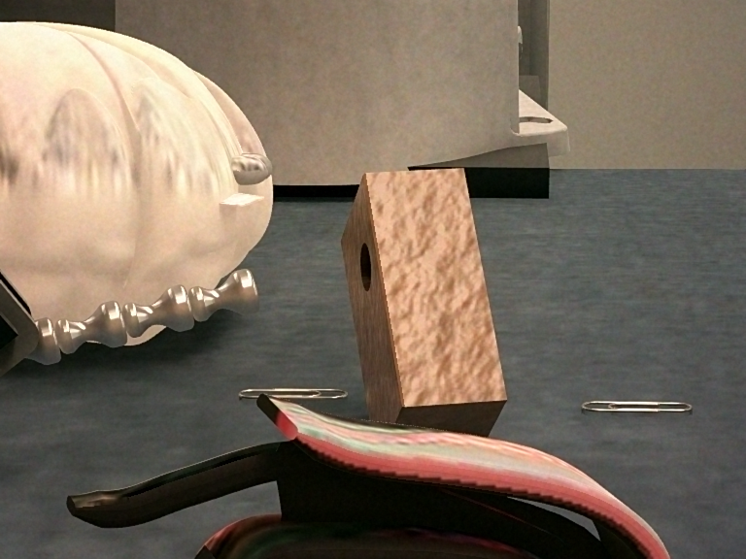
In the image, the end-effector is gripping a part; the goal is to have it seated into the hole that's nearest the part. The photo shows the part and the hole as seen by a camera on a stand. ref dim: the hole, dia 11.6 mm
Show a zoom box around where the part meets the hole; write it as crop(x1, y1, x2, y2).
crop(130, 130, 490, 490)
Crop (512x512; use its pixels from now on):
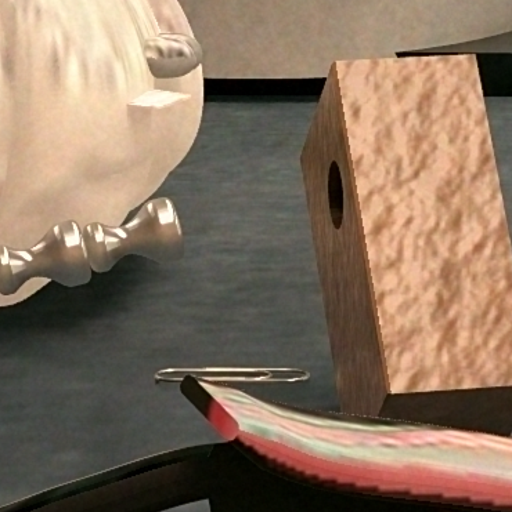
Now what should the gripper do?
Tilt the part's back end 11° toward the top of the picture, pivoting on its leading end. Move the part 4 mm toward the top of the picture and 3 mm nearer to the camera. Then push it straight in.
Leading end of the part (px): x=177, y=227
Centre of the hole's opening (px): x=335, y=195
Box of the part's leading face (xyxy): [168, 195, 186, 258]
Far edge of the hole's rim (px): x=328, y=195
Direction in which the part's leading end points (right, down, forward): [0.95, -0.24, 0.18]
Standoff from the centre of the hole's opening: 27 mm
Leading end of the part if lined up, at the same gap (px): x=179, y=203
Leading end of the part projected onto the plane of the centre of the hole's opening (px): x=332, y=218
